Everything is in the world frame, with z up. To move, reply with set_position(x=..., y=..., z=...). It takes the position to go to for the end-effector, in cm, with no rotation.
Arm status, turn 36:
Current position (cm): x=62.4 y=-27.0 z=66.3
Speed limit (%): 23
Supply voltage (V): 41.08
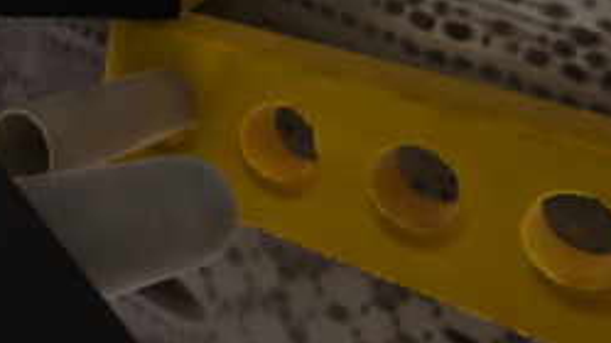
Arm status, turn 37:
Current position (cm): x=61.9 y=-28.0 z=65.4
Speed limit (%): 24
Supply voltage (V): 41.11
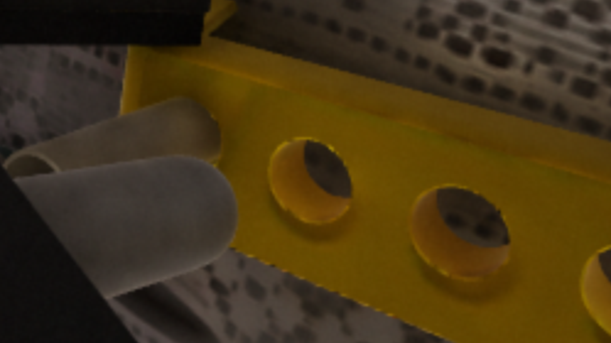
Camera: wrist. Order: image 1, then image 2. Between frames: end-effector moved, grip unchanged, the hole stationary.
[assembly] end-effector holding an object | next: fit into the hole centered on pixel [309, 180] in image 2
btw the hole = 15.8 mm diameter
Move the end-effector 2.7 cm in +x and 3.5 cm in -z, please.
set_position(x=64.6, y=-28.0, z=61.9)
